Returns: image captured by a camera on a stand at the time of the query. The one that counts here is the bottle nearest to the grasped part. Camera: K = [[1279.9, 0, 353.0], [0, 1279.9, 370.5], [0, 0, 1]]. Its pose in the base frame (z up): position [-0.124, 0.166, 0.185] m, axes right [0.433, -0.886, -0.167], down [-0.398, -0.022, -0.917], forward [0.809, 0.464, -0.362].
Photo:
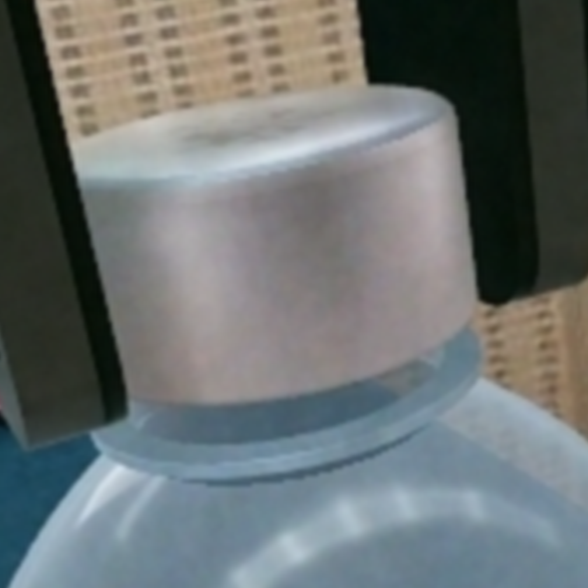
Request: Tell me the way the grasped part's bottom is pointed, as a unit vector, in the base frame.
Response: [-0.01, 0.02, -1.00]
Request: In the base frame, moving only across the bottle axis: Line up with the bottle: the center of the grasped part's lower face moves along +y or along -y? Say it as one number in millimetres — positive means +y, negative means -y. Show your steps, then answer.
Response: Move right ≈ -0.4 mm, along [0.54, -0.84, 0.00]
Move farther from the camera ≈ 2.0 mm, along [0.84, 0.54, 0.00]
y: -0.4 × -0.84 + 2.0 × 0.54 = 1.4 mm
Final answer: 1.4
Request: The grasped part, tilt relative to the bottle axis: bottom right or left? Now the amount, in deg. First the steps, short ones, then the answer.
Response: Bottom at [279, 324]
10 mm back along its center line: [256, 195]
If it were straight, that would be at [253, 196]
The difference has a component of 2.8 px right
At about 13.83 px/mm, that's 2.8 / 13.83 = 0.2 mm
Its top leans asin(0.2 / 10) = 1° that way, so its bottom points left
Final answer: Left, 1 deg
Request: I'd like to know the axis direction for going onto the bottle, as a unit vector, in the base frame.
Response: [0.00, 0.00, -1.00]
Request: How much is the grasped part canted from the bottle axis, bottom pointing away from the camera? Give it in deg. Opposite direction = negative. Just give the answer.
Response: 0
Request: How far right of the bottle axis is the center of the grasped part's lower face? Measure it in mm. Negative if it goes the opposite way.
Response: 0.4
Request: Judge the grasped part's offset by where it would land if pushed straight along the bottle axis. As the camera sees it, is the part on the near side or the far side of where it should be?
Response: the near side
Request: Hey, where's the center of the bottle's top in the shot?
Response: [283, 372]
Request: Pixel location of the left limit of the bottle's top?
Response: [85, 412]
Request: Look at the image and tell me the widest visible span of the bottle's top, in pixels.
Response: 404 px
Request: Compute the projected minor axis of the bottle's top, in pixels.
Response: 144 px
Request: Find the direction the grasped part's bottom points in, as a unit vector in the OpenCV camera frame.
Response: [0.15, 0.92, 0.36]
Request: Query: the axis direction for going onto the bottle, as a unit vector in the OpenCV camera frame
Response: [0.17, 0.92, 0.36]
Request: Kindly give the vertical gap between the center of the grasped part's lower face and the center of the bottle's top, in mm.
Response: 4.6 mm
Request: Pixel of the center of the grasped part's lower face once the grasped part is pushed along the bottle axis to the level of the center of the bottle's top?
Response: [290, 380]
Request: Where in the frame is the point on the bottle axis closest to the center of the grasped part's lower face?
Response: [272, 317]
